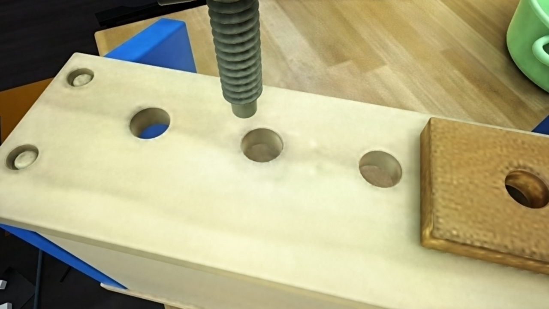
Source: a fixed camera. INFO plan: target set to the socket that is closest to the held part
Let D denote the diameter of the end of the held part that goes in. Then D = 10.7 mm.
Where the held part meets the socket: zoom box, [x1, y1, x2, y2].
[180, 0, 400, 220]
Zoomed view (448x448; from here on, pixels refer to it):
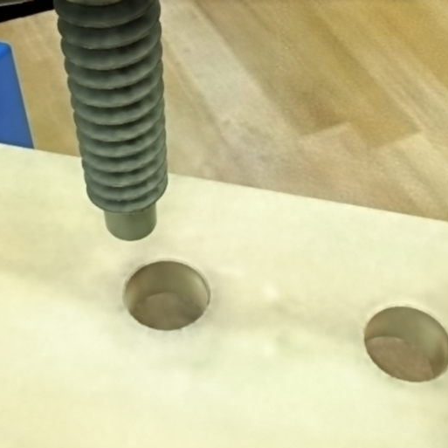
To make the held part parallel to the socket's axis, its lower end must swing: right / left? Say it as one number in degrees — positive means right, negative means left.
-1
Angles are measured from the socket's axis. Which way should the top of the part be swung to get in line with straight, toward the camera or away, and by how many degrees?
Toward the camera, 2°
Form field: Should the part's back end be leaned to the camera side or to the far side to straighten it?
The back end should be leaned 2° to the camera side.
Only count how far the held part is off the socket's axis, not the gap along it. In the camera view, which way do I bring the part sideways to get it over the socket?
To the right
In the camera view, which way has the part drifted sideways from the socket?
To the left
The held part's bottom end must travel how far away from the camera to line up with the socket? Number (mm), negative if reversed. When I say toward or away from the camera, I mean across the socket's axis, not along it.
0.5
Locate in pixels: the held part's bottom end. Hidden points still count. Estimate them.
(131, 223)
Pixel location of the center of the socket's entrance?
(166, 293)
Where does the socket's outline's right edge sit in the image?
(208, 290)
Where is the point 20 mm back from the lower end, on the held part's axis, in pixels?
(119, 110)
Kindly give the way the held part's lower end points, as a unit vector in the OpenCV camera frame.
[0.00, 0.57, 0.82]
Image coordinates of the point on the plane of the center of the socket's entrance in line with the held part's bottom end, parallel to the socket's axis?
(138, 297)
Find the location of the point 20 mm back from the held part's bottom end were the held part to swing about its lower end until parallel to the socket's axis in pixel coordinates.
(121, 114)
